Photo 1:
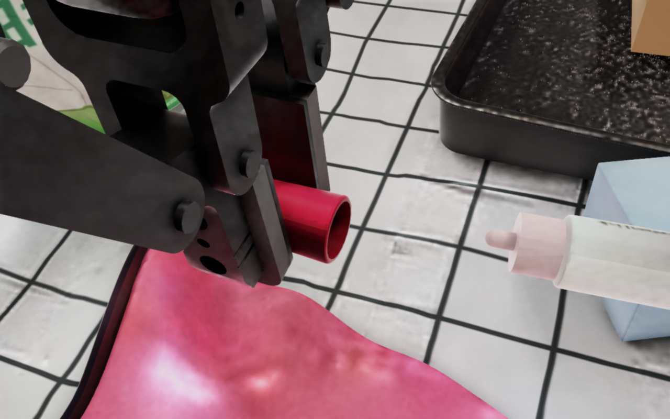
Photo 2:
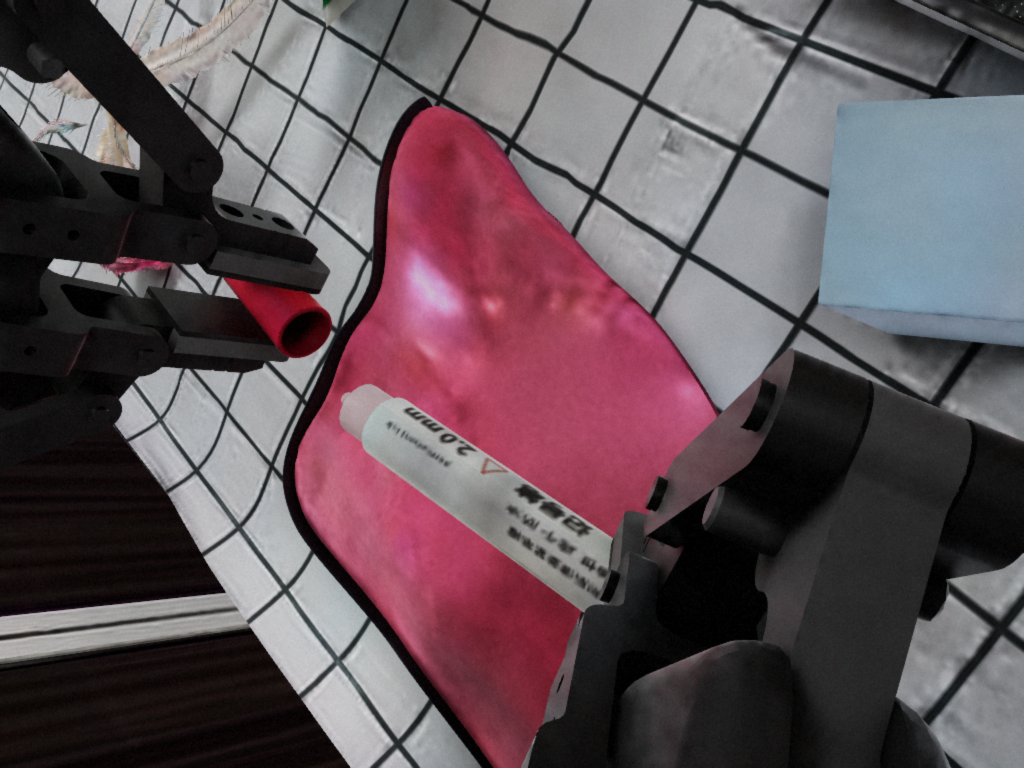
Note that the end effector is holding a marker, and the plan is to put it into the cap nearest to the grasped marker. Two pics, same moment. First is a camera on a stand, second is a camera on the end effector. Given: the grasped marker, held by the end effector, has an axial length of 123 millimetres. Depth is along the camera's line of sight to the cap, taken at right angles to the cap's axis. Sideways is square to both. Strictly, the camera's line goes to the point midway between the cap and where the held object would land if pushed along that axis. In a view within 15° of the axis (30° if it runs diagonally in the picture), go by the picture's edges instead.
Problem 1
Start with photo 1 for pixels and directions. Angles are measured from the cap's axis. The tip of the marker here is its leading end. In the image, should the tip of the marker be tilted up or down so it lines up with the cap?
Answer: up

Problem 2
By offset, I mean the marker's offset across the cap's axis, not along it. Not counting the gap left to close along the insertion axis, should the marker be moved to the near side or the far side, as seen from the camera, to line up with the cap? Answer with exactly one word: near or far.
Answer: far

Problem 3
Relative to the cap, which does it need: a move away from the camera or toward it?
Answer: away

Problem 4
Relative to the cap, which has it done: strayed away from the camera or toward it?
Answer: toward

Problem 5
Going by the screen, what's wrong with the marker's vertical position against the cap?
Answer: It's high

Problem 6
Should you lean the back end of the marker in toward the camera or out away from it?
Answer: toward

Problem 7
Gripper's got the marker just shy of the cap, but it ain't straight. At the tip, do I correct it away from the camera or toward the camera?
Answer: Away
